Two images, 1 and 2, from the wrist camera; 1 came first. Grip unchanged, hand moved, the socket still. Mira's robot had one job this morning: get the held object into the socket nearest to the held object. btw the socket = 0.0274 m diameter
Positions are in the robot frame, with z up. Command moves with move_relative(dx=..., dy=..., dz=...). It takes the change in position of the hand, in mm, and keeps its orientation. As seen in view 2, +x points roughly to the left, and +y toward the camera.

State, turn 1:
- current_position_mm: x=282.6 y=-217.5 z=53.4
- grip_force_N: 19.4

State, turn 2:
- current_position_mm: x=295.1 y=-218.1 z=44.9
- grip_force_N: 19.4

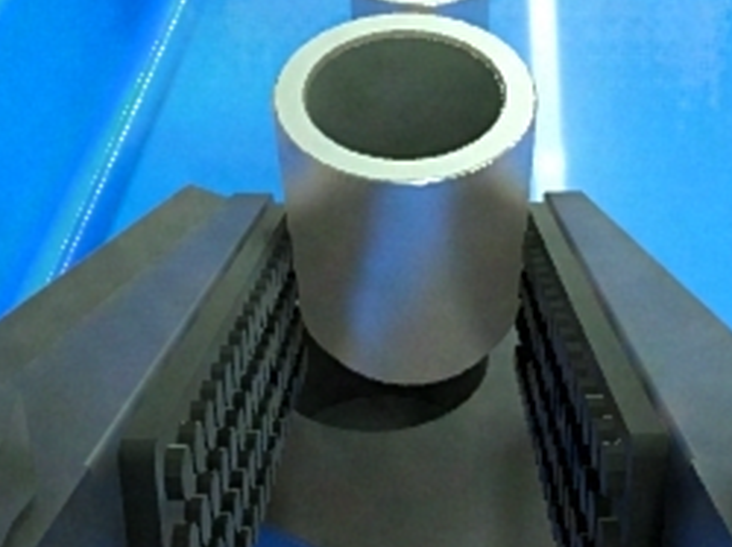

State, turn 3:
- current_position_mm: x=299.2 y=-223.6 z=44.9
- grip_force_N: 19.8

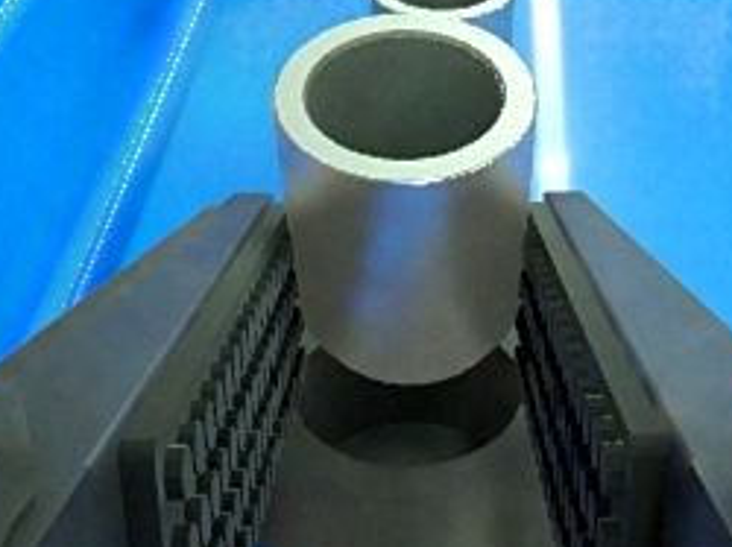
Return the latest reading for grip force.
19.8 N
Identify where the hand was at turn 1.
x=282.6 y=-217.5 z=53.4
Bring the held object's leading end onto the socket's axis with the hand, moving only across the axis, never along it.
move_relative(dx=0.4, dy=0.6, dz=0.0)
